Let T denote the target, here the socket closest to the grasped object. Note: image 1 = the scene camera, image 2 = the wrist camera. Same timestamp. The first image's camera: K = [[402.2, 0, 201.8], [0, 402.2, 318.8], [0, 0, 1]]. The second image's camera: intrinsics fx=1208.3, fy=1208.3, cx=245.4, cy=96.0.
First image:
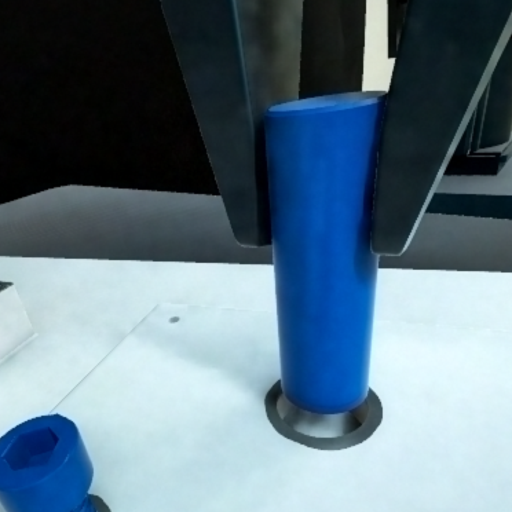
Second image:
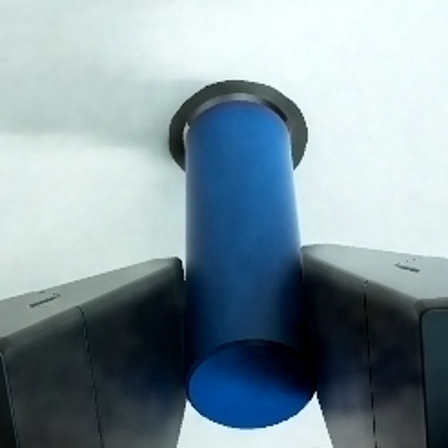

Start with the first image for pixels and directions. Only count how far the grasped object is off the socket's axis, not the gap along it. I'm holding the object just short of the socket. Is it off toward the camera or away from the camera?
It's off away from the camera.

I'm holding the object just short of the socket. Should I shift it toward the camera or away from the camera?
I should shift it toward the camera.

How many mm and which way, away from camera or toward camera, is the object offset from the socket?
1.7 mm away from the camera.
